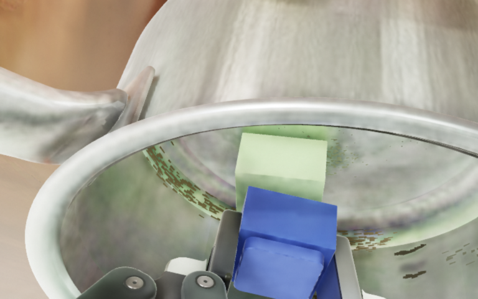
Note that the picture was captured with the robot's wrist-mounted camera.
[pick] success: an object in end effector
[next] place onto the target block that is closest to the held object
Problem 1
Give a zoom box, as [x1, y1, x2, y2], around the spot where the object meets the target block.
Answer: [210, 79, 430, 299]
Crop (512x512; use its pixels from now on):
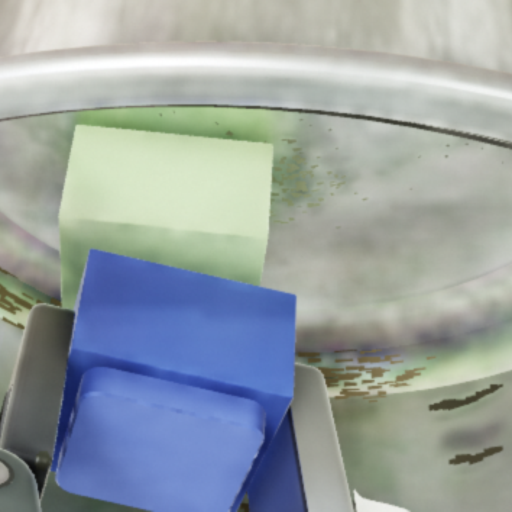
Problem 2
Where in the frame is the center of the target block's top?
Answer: [158, 289]
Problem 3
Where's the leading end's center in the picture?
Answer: [170, 334]
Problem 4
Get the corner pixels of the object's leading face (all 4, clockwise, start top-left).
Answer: [90, 246], [297, 293], [243, 413], [56, 371]
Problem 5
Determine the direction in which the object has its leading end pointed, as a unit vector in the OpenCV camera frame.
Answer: [0.15, -0.69, 0.71]
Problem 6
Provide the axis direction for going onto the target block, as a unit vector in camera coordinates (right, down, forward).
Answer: [0.14, -0.74, 0.65]
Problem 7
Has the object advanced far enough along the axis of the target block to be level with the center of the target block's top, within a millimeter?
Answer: No
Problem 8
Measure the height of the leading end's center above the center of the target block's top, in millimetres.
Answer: 6.5 mm
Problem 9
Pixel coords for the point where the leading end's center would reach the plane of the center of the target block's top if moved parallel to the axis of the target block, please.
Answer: [174, 300]
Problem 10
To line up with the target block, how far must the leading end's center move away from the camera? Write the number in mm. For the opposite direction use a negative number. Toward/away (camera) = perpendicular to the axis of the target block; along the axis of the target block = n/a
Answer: -2.5
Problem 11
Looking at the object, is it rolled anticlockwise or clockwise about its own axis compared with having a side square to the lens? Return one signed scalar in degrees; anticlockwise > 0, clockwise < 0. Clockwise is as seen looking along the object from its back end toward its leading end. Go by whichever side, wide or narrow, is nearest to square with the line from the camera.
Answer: -8.2
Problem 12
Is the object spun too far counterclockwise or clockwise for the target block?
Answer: Clockwise
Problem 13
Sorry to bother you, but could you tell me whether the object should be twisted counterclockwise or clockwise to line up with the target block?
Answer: Counterclockwise
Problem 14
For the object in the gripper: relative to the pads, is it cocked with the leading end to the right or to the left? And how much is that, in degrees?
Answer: Right, 0.7°
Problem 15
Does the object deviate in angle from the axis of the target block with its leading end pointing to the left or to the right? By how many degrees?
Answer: Right, 0.5°
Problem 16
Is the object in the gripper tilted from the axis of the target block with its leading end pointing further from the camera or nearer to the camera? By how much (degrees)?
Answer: Further, 4.5°
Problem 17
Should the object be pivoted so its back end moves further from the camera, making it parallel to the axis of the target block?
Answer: Yes
